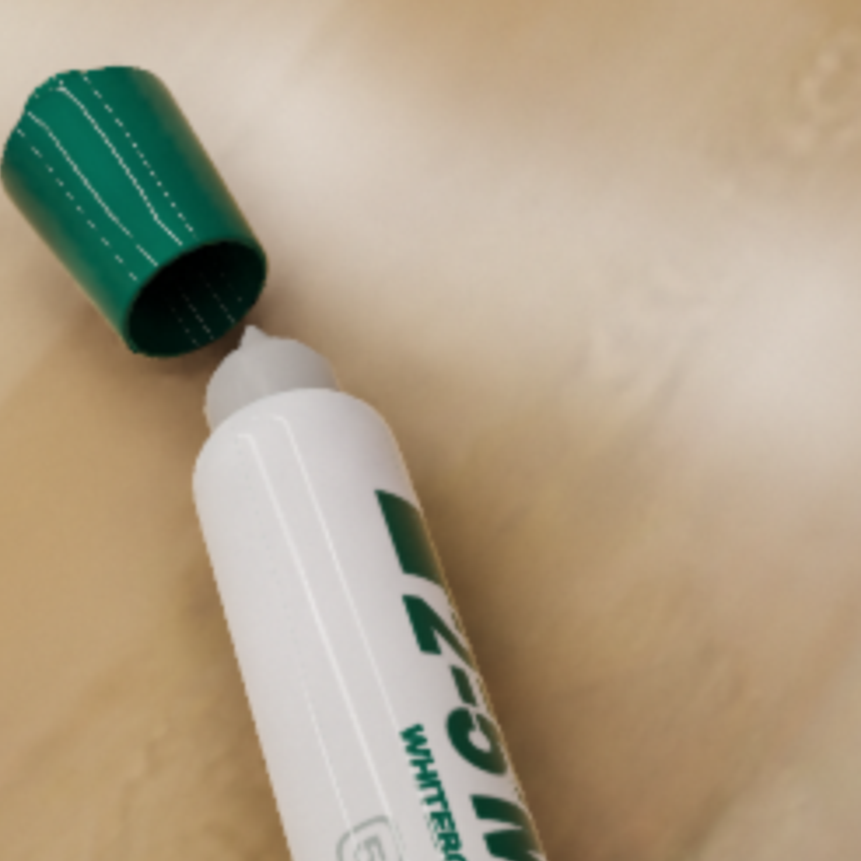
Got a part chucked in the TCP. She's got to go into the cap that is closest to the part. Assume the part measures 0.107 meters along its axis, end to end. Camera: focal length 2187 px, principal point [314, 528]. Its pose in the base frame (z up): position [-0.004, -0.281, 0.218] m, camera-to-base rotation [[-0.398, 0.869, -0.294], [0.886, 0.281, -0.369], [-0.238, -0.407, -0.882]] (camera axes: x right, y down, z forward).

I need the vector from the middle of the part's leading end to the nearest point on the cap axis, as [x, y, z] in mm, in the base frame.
[2.0, -1.4, 1.2]
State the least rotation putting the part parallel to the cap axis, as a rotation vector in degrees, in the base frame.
[-9, 6, 14]
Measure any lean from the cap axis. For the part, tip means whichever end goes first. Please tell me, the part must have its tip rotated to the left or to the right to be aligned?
To the left.
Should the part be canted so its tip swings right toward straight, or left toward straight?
Left
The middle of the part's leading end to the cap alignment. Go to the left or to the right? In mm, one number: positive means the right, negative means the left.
-2.4
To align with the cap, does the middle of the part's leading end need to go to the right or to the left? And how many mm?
Left, 2.4 mm
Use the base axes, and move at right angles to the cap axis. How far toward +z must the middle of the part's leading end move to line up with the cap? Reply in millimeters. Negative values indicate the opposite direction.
1.2
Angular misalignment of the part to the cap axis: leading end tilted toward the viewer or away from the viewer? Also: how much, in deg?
Away, 11.8 deg
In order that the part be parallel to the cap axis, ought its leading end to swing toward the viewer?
Yes
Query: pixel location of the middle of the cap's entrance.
[196, 299]
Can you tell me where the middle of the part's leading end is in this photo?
[250, 329]
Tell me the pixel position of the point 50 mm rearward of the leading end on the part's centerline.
[398, 794]
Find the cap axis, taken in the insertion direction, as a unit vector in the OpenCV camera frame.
[-0.50, -0.73, 0.47]
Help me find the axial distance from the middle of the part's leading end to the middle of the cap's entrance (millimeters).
5.1 mm
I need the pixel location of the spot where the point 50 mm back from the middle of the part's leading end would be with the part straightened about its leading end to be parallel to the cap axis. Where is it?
[561, 770]
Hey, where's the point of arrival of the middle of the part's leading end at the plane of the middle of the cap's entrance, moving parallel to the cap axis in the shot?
[223, 290]
